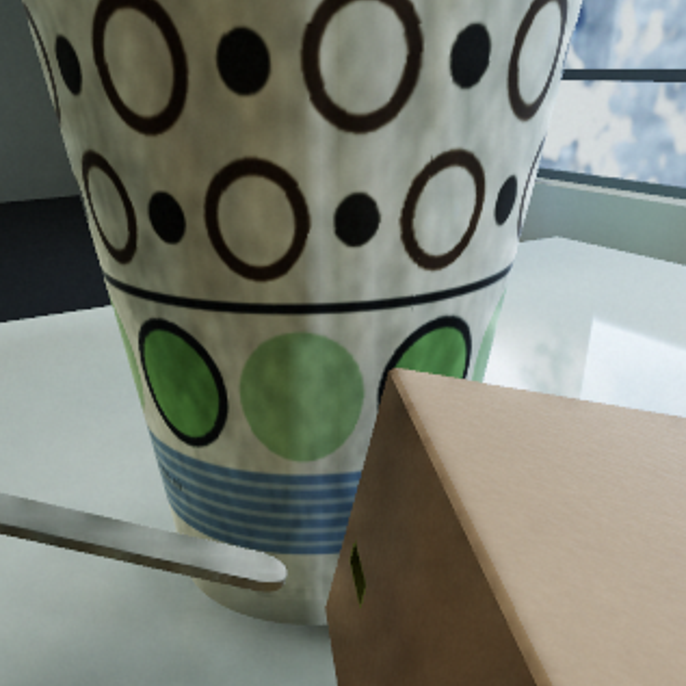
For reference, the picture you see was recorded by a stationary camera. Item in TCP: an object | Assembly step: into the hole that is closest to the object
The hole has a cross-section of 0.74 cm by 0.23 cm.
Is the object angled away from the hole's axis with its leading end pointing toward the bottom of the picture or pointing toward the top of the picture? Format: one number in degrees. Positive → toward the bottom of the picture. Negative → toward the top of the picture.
5.6
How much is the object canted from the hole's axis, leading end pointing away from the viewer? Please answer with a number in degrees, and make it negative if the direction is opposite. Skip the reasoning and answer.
-1.0
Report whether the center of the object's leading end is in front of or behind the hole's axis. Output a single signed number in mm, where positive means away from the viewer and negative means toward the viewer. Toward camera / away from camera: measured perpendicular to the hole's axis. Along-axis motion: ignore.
4.7
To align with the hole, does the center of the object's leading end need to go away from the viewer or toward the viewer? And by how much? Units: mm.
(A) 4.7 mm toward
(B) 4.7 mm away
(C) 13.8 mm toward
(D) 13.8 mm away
A
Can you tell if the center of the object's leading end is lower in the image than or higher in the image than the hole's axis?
lower
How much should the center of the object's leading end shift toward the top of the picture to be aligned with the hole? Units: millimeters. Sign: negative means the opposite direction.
1.4
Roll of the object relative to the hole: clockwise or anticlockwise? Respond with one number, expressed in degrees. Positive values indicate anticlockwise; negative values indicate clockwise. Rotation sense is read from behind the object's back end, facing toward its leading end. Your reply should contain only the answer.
5.1
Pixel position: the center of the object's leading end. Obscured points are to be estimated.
(286, 577)
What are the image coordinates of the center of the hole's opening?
(357, 572)
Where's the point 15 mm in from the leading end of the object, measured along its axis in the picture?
(143, 544)
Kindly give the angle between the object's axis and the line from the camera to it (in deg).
82.2
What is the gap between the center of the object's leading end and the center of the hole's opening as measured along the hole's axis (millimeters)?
6.3
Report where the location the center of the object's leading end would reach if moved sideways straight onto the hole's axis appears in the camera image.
(295, 564)
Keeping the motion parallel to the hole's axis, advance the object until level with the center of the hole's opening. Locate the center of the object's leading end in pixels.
(345, 584)
